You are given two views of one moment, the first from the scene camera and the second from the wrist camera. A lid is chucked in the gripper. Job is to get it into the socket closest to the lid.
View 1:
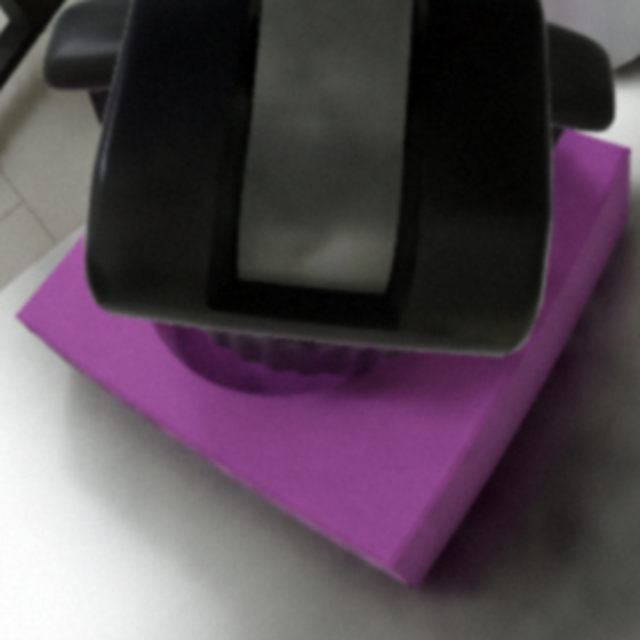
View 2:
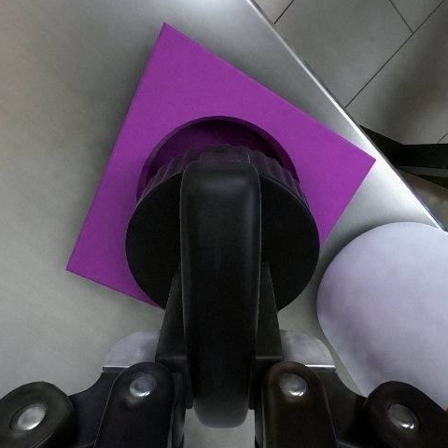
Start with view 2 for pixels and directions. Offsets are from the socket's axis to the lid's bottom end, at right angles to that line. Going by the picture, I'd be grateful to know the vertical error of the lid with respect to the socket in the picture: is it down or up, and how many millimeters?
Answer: Down, 8.2 mm

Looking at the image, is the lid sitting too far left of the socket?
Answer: No

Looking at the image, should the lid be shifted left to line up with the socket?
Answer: Yes

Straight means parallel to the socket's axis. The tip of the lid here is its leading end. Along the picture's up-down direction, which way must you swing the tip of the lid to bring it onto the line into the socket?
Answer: Downward

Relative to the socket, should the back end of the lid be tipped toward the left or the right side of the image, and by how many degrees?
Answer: Toward the right side, 4 degrees

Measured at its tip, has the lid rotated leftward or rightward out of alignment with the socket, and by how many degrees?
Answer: Rightward, 4°
